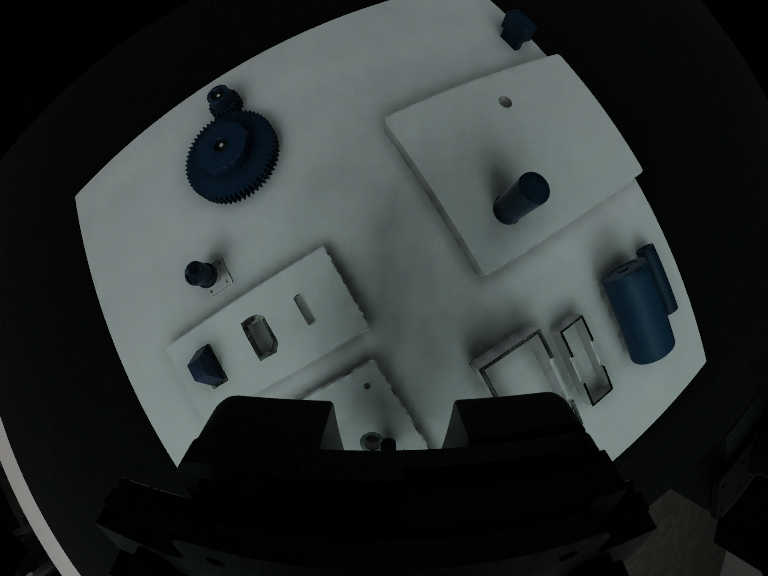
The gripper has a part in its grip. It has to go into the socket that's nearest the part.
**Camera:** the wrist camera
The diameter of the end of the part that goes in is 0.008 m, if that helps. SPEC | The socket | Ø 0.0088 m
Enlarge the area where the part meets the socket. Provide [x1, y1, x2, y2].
[340, 380, 440, 480]
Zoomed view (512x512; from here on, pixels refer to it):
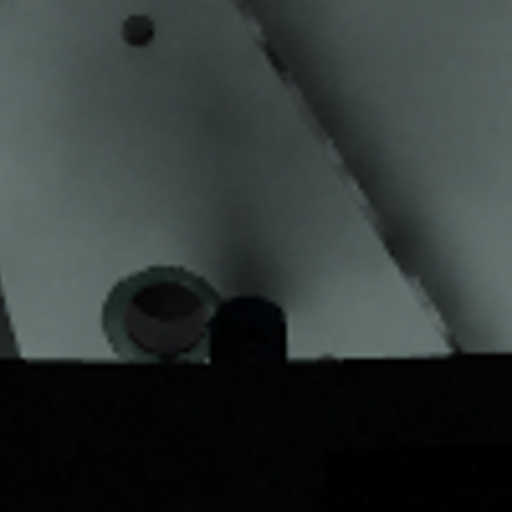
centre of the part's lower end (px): [247, 324]
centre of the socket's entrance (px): [166, 319]
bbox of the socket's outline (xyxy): [124, 281, 208, 356]
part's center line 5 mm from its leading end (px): [248, 349]
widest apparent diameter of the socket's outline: 85 px
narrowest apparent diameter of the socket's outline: 74 px
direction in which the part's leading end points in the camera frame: [0.00, -0.08, 1.00]
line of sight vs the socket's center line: 23°
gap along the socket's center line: 3.1 mm
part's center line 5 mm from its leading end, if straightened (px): [248, 343]

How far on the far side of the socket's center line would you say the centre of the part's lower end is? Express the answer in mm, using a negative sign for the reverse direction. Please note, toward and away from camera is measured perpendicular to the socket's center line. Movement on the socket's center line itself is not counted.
-0.8

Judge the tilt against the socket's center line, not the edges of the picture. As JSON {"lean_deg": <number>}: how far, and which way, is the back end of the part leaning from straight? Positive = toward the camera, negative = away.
{"lean_deg": -8}

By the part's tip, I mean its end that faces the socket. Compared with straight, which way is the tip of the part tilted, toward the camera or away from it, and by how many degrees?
Toward the camera, 8°
